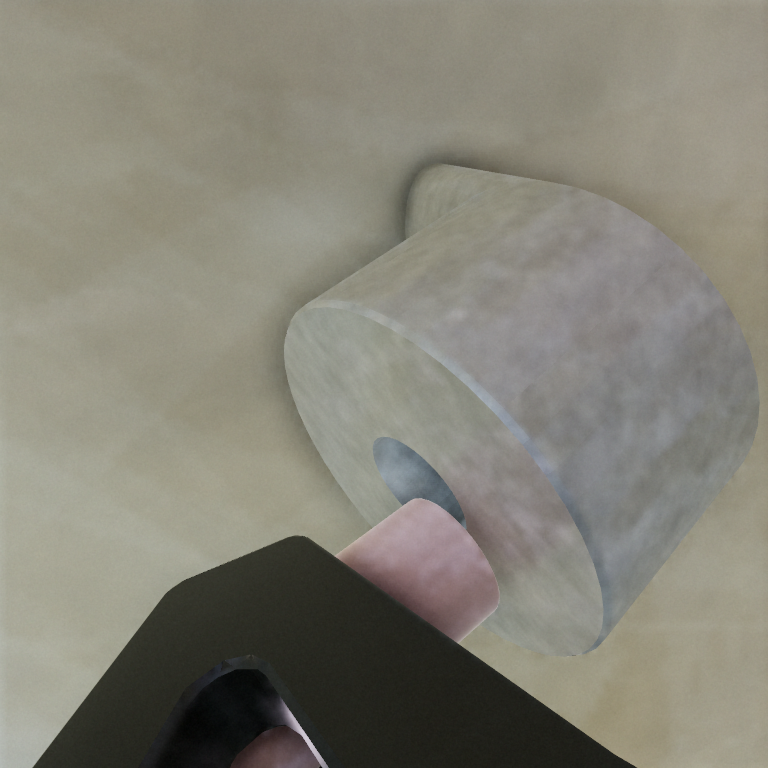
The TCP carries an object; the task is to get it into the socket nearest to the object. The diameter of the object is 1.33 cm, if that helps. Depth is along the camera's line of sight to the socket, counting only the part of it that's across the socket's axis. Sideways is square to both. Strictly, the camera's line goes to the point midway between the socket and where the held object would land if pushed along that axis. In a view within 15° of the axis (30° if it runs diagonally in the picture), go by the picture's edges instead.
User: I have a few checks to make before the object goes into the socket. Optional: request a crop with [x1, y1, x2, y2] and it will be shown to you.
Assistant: [280, 310, 670, 700]
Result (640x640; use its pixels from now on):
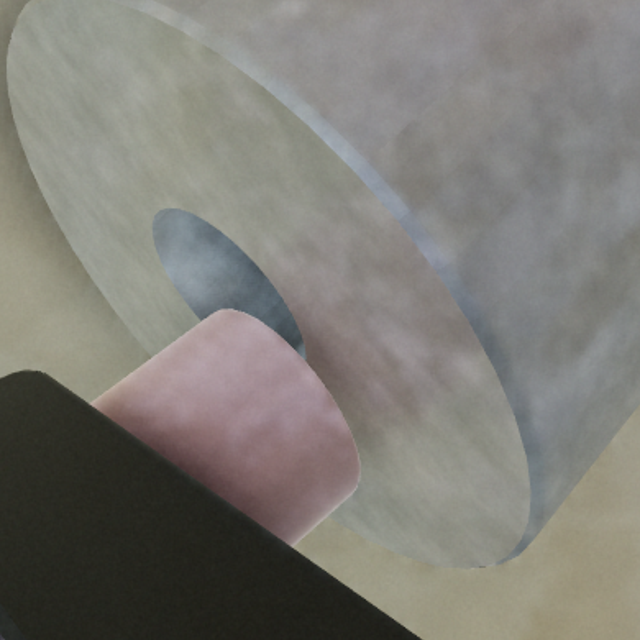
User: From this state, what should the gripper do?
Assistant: Tilt the object's back end 5.4 degrees down in the image, pivoting on its leading end. Move the object 7.2 mm up in the image and 2.3 mm away from the camera. Then push it straight in.
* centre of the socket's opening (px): [225, 294]
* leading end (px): [286, 396]
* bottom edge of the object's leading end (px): [356, 489]
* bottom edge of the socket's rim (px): [299, 375]
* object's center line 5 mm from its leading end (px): [224, 446]
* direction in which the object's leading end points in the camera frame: [0.78, -0.48, 0.40]
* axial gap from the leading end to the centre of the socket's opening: 2.5 mm
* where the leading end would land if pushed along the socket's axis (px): [312, 370]
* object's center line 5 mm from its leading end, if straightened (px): [229, 452]
